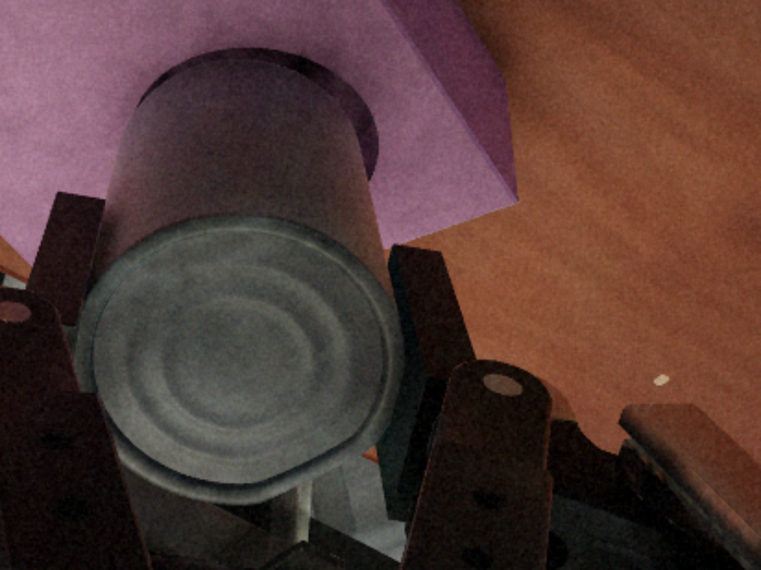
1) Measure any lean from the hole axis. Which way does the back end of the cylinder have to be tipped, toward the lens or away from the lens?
Away from the lens
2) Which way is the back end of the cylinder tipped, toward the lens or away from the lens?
Toward the lens
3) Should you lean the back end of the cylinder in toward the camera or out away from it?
away
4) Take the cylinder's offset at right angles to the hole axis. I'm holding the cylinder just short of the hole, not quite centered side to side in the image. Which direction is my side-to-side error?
Leftward.
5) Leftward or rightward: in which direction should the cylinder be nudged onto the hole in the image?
Rightward
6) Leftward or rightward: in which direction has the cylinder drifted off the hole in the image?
Leftward
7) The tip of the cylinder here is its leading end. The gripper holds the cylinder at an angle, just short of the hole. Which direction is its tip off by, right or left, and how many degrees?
Left, 3 degrees
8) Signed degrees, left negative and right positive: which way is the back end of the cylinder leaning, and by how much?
+3°
